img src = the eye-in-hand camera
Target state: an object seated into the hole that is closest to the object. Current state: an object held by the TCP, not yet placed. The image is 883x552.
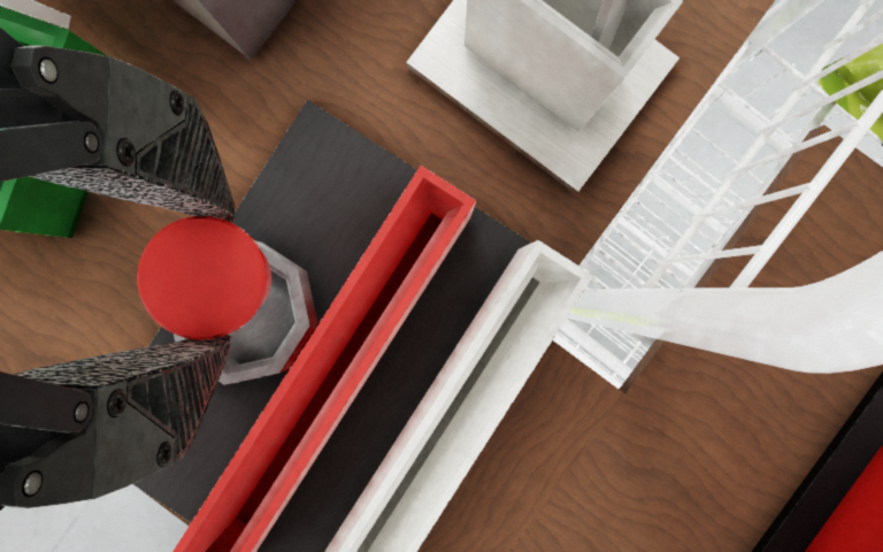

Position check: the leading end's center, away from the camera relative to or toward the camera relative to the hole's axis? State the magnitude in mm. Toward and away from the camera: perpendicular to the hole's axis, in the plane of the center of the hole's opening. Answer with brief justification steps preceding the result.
Leading end at (228,278), hole at (238,312)
Gap along the axis ≈ 10.9 mm
Pushed straight in, it lands at (238,278)
Its miss has a component of 2.5 px toward the camera
Scale that way ≈ 2.51 px/mm
Offset = 2.5 / 2.51 = 1.0 mm
=> Toward, 1.0 mm
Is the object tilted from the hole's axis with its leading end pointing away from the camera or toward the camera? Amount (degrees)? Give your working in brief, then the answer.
Leading end at (228,278)
30 mm back along its center line: (204,277)
If it were straight, that would be at (194,277)
The difference has a component of 10.4 px toward the camera
At about 3.04 px/mm, that's 10.4 / 3.04 = 3.4 mm
Its rear end leans asin(3.4 / 30) = 7° that way, so its leading end points away from the camera
=> Away, 7°
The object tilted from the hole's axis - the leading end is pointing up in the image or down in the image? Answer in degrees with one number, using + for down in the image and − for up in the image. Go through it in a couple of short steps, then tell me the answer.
Leading end at (228,278)
30 mm back along its center line: (204,277)
If it were straight, that would be at (194,277)
The difference has a component of 0.8 px down in the image
At about 3.05 px/mm, that's 0.8 / 3.05 = 0.3 mm
Its rear end leans asin(0.3 / 30) = 1° that way, so its leading end points up in the image
=> -1
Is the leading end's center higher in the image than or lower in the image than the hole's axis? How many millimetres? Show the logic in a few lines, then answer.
Leading end at (228,278), hole at (238,312)
Gap along the axis ≈ 10.9 mm
Pushed straight in, it lands at (238,278)
Its miss has a component of 33.5 px up in the image
Scale that way ≈ 2.52 px/mm
Offset = 33.5 / 2.52 = 13.3 mm
=> Higher, 13.3 mm
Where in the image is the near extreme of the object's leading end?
(272,275)
